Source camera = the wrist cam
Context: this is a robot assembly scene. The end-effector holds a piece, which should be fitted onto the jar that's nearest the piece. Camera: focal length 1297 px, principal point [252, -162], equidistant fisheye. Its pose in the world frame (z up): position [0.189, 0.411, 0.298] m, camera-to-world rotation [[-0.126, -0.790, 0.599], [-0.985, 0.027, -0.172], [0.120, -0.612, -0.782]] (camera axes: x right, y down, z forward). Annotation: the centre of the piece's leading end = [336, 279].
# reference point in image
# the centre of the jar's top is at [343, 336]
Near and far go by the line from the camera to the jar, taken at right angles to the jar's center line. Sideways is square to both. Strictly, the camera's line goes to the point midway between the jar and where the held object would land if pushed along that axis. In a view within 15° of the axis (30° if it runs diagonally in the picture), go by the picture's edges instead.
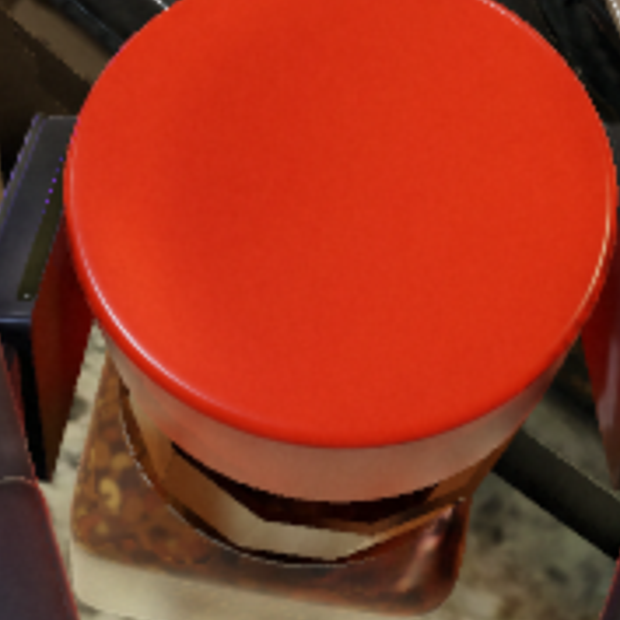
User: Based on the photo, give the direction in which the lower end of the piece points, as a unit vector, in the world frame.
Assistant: [-0.04, -0.15, -0.99]
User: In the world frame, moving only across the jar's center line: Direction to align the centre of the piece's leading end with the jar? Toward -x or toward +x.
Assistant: -x
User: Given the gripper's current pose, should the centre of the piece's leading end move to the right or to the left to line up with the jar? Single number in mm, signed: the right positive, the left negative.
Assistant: 4
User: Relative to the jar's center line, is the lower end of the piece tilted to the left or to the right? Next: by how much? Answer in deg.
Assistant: Right, 8°
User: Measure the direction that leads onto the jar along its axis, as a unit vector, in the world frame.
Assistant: [0.00, 0.00, -1.00]
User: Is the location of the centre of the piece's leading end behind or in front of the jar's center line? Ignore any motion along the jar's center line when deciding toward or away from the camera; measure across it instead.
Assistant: Behind
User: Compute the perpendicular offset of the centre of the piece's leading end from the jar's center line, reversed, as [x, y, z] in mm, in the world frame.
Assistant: [-5.3, -1.3, 0.0]
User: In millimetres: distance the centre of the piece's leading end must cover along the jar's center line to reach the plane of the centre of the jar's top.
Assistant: 6 mm
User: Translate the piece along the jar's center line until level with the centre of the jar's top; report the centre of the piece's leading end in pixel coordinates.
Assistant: [326, 295]
